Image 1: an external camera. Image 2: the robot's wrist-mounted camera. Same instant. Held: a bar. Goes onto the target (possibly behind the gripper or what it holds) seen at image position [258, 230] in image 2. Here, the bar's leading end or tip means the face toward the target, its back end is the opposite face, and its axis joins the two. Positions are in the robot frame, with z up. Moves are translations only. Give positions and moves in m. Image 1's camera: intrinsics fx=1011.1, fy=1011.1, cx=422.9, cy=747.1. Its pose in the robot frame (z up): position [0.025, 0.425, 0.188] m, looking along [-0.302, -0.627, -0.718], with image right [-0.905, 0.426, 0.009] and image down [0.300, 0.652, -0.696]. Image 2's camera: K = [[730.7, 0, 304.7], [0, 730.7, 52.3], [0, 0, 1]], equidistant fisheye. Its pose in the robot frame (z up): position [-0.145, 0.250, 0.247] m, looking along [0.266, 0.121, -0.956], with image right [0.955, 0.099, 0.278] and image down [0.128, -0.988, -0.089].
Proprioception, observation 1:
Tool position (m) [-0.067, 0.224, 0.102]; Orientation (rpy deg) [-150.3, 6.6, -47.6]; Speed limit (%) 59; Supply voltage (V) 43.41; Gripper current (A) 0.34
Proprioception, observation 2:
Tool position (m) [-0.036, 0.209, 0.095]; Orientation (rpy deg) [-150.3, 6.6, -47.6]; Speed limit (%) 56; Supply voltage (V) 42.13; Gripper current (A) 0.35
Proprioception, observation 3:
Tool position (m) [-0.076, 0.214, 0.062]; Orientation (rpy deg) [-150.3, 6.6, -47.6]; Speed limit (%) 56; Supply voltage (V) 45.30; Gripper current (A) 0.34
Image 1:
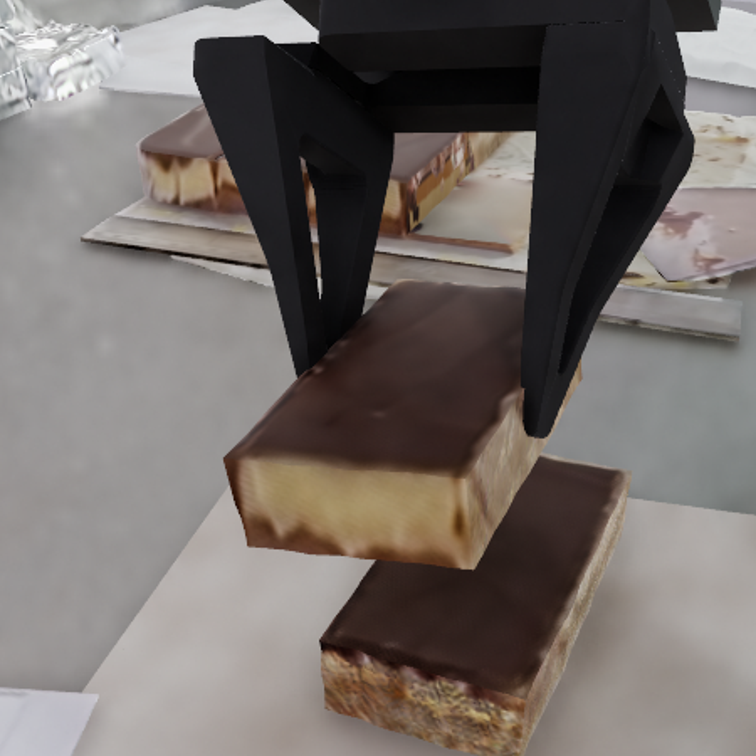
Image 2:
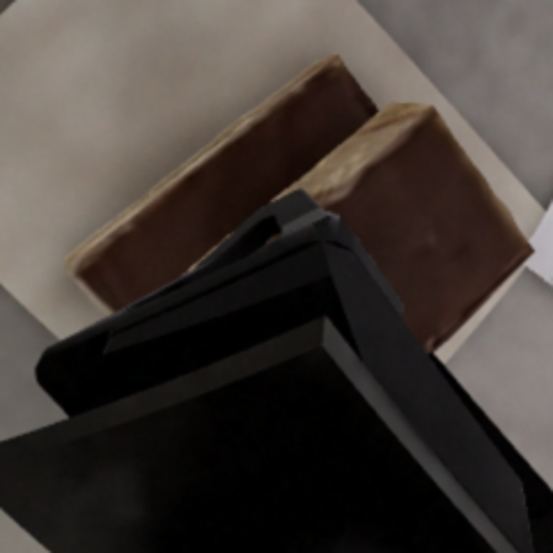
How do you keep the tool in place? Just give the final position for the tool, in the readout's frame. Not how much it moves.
[-0.076, 0.214, 0.062]
